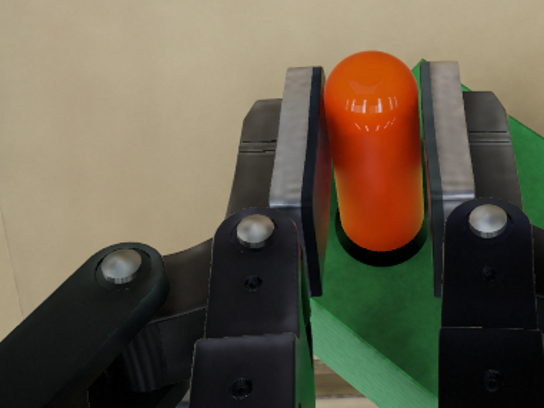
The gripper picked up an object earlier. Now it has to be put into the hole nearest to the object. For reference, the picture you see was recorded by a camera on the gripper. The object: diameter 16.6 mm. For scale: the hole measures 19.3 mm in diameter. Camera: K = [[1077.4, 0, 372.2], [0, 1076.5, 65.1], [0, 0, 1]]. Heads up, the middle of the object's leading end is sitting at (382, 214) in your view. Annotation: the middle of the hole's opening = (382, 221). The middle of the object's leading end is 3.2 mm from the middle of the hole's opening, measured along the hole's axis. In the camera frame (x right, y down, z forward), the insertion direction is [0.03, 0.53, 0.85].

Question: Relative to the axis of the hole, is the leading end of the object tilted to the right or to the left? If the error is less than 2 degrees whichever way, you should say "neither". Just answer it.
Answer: neither
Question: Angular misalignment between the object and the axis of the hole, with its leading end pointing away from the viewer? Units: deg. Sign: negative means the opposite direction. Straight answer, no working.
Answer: -4
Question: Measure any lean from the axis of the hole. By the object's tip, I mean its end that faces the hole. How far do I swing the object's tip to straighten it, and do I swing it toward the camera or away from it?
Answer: 4°, away from the camera
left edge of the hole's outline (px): (334, 224)
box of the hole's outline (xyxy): [335, 178, 430, 266]
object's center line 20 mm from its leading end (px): (377, 163)
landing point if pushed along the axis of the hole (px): (382, 221)
